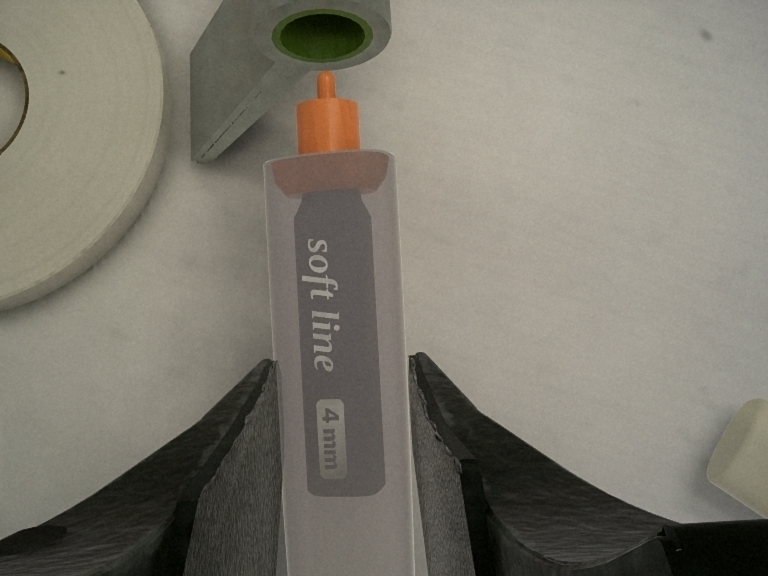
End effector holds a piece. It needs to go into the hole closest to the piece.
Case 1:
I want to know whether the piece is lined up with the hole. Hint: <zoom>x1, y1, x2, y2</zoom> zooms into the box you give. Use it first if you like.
<zoom>140, 0, 540, 400</zoom>
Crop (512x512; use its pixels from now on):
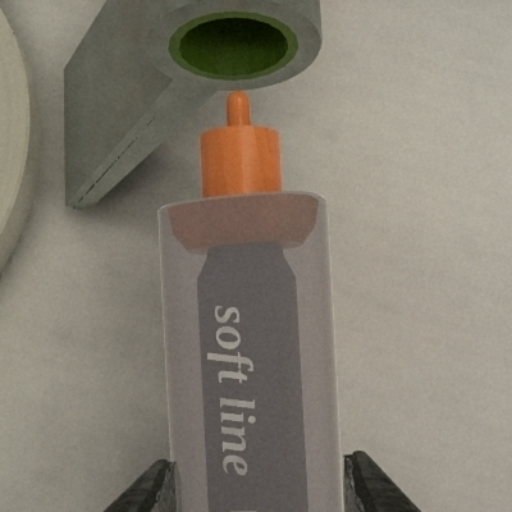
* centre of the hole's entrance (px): (233, 48)
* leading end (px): (237, 91)
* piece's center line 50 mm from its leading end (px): (255, 430)
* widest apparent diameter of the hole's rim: 108 px
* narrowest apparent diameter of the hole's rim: 57 px
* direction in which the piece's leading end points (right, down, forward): [-0.05, -1.00, 0.03]
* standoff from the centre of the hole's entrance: 6.8 mm
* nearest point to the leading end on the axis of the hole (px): (235, 89)
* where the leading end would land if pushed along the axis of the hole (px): (235, 49)
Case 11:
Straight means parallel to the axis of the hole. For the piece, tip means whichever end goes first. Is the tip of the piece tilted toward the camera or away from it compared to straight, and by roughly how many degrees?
Toward the camera, 10°
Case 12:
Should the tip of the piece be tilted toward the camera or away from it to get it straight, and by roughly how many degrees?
Away from the camera, 10°
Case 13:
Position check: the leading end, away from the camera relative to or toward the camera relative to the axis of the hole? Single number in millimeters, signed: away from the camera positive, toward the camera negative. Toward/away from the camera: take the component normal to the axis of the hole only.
+0.4
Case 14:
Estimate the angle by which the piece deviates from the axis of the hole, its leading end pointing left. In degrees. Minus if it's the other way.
0
